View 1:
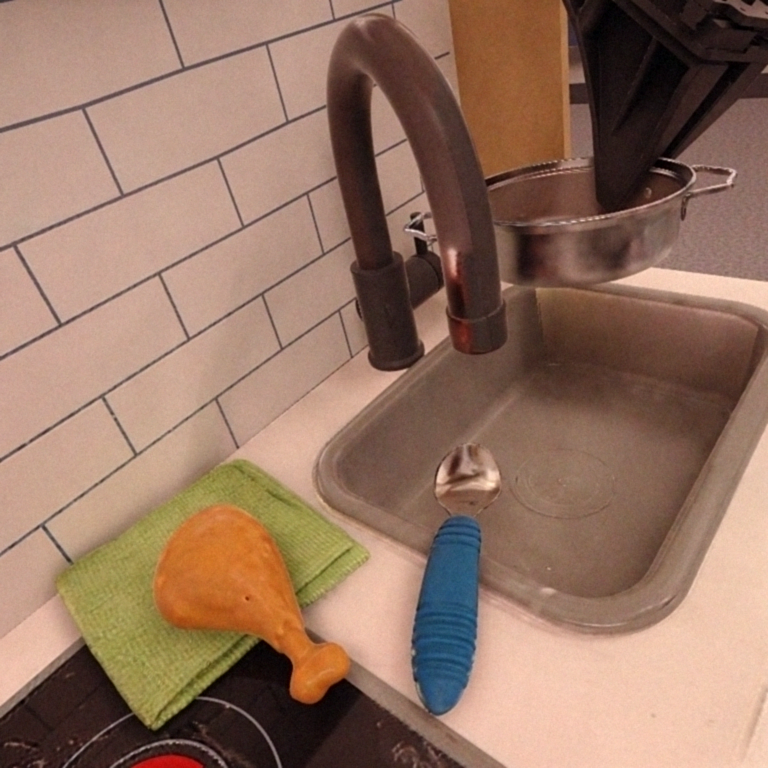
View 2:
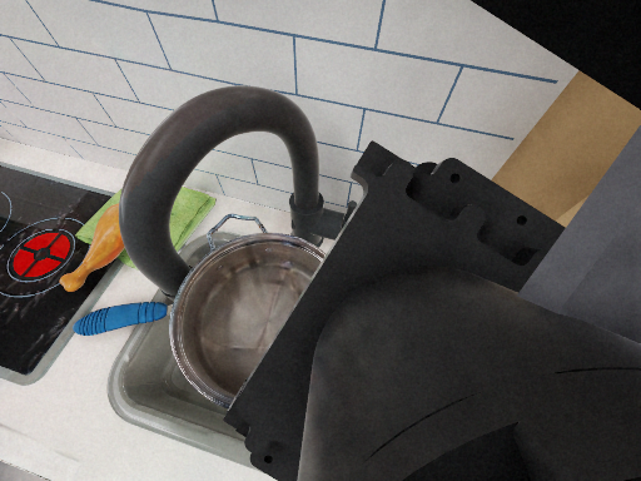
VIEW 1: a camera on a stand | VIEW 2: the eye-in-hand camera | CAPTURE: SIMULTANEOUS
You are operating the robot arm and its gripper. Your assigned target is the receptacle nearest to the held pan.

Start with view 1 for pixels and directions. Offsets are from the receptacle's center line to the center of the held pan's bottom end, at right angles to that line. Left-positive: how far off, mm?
-7.8 mm
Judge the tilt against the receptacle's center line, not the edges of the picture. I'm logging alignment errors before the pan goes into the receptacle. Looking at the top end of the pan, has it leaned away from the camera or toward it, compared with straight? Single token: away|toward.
away
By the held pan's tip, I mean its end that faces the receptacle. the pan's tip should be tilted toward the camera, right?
no
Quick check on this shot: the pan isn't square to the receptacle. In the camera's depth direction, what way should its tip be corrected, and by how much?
Away from the camera, 5°
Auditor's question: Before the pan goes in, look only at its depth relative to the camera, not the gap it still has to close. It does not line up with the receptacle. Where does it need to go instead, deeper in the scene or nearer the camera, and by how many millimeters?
Nearer the camera, 6.8 mm
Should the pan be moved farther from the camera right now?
No
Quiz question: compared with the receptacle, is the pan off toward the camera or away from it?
Away from it
